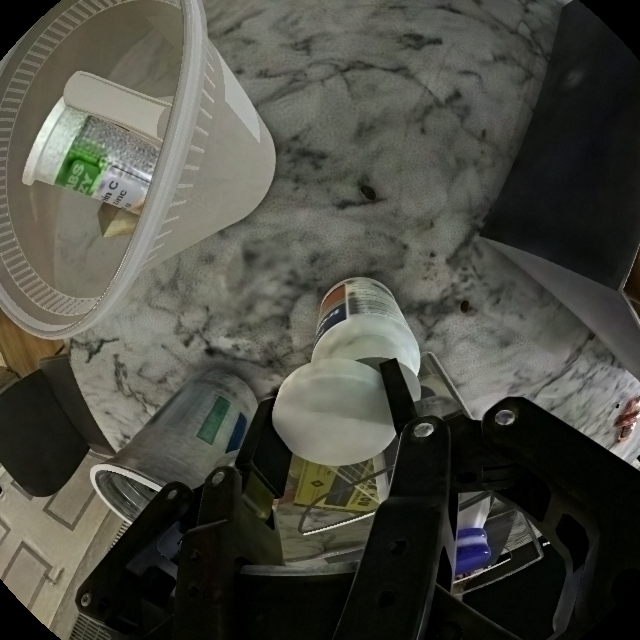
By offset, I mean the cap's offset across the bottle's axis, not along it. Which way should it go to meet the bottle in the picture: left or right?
Right
